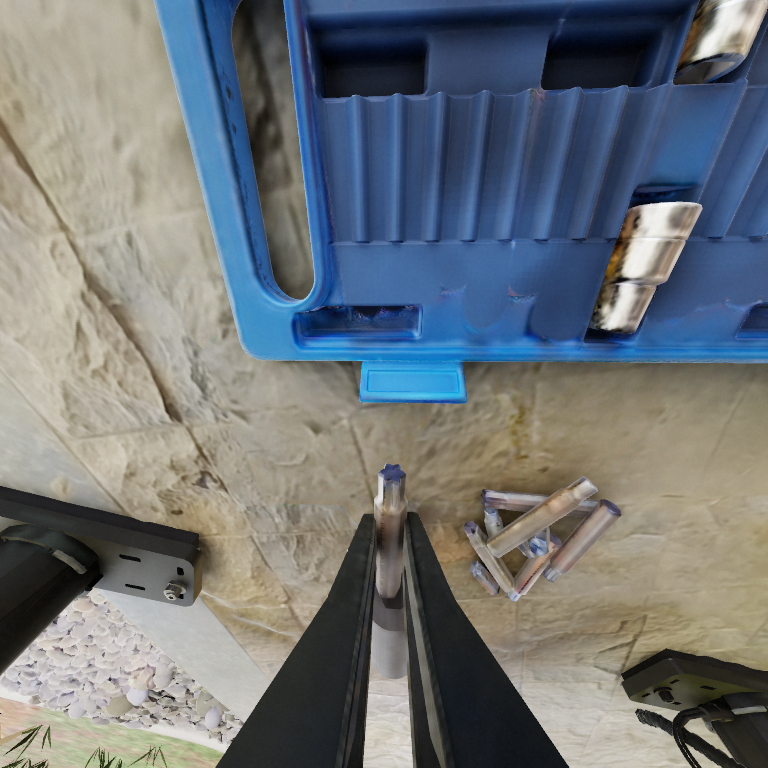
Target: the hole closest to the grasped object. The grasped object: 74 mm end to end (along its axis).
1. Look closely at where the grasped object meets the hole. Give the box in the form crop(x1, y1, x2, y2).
crop(330, 510, 450, 630)
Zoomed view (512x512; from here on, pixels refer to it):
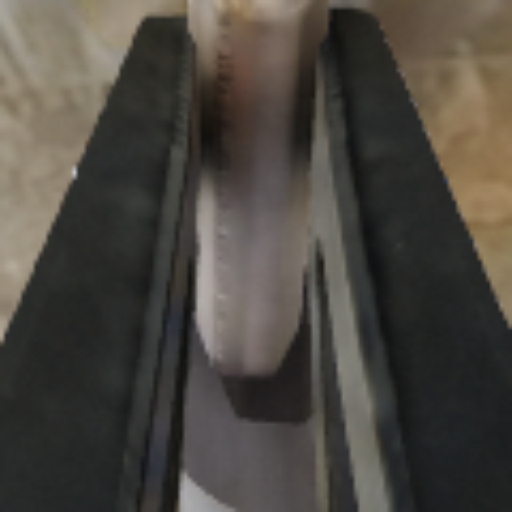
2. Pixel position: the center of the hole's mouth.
(274, 349)
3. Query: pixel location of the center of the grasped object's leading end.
(246, 323)
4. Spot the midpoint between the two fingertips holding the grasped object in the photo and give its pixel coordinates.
(256, 56)
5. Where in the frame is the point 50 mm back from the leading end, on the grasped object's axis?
(257, 44)
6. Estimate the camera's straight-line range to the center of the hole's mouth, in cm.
14.4 cm
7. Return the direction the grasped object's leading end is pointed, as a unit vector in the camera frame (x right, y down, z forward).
[-0.01, 0.86, 0.51]
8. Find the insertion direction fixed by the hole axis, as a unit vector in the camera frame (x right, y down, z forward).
[0.01, 0.91, 0.42]
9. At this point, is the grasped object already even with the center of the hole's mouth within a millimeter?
yes
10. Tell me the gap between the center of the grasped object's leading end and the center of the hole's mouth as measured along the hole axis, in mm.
0.8 mm
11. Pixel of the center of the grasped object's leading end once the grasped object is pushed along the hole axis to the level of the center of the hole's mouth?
(246, 327)
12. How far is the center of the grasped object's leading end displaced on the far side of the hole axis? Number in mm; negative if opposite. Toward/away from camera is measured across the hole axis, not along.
+1.9
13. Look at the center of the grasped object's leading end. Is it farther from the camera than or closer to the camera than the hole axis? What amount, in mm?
farther, 1.9 mm
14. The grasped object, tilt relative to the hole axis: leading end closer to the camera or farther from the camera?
farther
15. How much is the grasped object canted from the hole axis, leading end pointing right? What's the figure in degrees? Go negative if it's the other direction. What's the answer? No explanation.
-1
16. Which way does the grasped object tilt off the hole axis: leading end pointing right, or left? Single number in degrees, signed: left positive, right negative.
+1
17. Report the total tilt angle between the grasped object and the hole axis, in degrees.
6°
